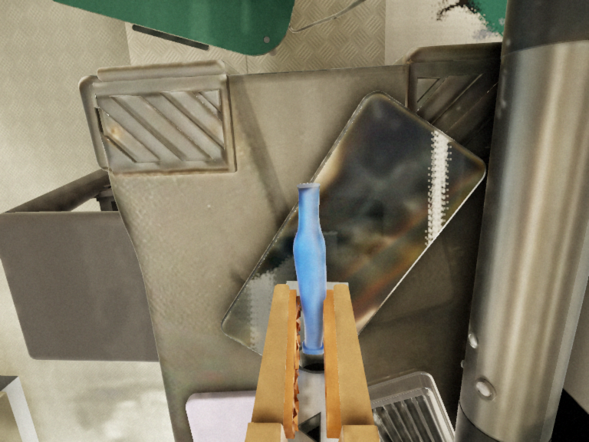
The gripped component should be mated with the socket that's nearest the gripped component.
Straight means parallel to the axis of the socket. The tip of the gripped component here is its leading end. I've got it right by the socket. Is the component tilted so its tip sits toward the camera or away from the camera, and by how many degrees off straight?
Tip toward the camera, 2°
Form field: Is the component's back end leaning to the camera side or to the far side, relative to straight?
The back end leans 2° to the far side.
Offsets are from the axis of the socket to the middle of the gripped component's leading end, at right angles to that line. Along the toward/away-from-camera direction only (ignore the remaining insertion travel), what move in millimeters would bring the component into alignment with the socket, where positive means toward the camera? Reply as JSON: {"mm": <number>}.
{"mm": 1.7}
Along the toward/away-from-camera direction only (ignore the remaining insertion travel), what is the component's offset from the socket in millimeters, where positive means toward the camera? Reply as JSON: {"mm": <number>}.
{"mm": -1.7}
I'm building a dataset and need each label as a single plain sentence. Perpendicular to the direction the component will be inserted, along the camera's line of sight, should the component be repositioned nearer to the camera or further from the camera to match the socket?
It should be repositioned nearer to the camera.
